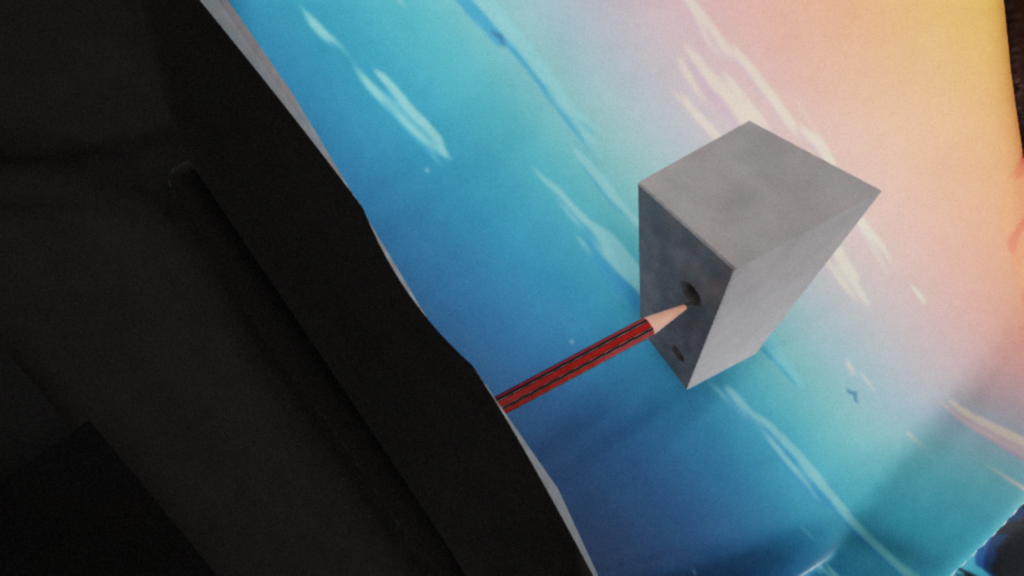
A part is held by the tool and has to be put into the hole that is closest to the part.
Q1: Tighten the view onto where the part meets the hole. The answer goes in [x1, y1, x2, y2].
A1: [600, 240, 740, 380]
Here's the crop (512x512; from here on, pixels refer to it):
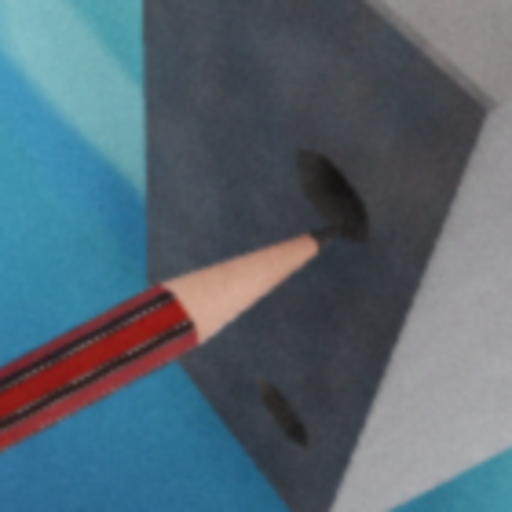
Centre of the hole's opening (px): [331, 196]
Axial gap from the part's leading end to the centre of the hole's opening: 1 mm
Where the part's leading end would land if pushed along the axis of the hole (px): [359, 218]
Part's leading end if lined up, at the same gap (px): [321, 201]
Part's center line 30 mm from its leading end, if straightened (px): [77, 368]
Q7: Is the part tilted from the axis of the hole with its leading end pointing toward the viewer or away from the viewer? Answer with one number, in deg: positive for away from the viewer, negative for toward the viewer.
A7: 1
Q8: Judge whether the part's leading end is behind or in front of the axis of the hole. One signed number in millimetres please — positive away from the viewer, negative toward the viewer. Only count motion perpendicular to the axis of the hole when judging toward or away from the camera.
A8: -2
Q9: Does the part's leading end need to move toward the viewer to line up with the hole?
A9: No
